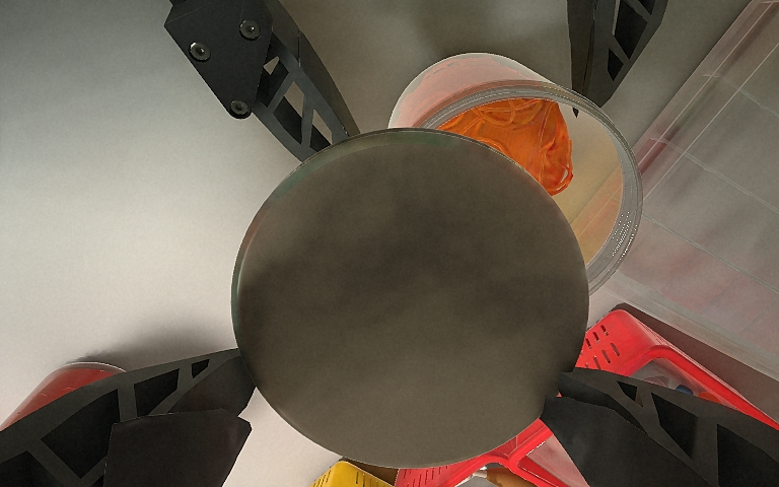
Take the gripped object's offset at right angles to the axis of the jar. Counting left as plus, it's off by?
32.0 mm

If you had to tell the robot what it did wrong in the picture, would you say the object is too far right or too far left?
I'd say it's too far left.

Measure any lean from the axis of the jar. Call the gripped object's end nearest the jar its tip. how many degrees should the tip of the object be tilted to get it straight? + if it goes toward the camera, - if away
+13.9°

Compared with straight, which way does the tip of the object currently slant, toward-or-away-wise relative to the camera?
Away from the camera

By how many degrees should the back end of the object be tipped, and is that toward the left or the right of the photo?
3.5°, toward the left.

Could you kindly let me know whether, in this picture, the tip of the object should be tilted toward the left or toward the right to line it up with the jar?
The tip should be tilted toward the right.

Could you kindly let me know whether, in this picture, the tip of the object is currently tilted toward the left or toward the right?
The tip is tilted toward the left.
